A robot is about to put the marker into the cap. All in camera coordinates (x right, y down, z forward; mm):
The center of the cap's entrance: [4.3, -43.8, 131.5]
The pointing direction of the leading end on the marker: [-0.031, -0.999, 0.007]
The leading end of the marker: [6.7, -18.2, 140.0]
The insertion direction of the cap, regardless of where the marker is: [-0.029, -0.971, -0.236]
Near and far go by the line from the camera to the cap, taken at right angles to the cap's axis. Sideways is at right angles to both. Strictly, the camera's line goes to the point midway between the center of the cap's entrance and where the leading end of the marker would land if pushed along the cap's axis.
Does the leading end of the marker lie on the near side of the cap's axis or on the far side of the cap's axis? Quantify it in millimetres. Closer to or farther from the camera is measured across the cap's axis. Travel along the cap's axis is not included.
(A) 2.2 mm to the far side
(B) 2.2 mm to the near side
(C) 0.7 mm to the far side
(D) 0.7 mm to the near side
A
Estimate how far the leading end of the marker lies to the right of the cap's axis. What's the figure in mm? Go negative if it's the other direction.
+1.5
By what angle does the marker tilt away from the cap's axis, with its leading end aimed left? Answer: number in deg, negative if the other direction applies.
+1
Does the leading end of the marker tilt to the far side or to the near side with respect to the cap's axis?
Far side
